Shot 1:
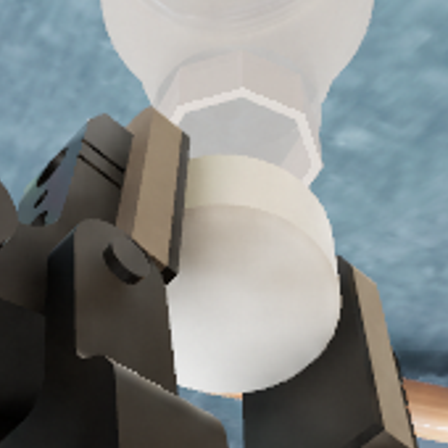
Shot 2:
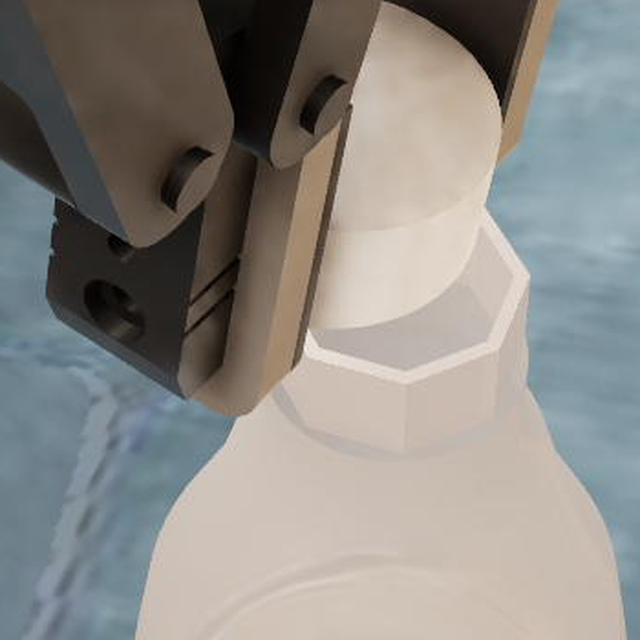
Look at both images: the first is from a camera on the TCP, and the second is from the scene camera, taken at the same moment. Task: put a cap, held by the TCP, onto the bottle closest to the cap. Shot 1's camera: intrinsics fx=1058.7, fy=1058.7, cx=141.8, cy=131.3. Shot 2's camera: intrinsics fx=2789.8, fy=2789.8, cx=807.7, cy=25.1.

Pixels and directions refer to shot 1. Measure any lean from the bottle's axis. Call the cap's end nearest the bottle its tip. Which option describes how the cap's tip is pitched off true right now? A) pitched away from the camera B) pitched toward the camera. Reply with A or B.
A

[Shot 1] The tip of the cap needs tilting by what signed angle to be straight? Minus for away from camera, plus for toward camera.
+7.0°

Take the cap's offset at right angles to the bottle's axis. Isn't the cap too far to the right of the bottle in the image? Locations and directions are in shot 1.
No

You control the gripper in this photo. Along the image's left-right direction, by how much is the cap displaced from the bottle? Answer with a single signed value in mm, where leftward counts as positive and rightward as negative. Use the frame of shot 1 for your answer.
+1.6 mm

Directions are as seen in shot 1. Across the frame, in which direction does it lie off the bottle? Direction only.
left

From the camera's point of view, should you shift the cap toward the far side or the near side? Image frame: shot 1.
The near side

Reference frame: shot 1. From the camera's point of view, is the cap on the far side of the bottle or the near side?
The far side

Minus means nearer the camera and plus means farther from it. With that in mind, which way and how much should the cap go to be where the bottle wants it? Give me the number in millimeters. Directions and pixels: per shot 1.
-7.8 mm
